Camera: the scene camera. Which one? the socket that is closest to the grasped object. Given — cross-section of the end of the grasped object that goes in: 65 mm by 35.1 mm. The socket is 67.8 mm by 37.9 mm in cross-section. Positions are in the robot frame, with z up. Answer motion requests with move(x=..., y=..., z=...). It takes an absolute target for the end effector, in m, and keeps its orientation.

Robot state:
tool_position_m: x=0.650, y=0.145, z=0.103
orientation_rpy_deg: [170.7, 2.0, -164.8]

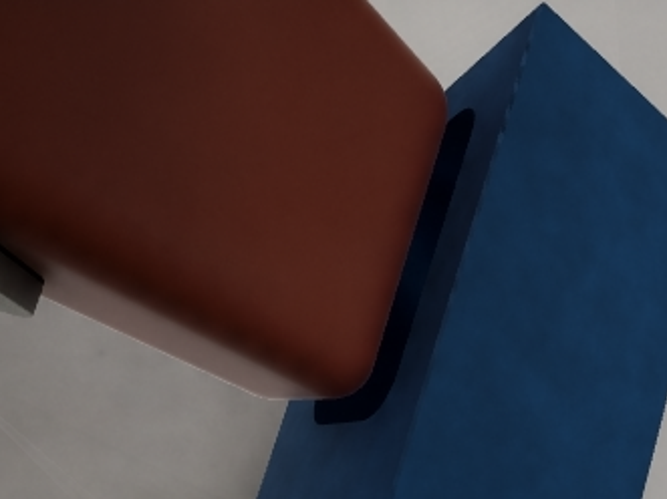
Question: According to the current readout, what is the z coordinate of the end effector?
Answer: 0.103

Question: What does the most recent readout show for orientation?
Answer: [170.7, 2.0, -164.8]
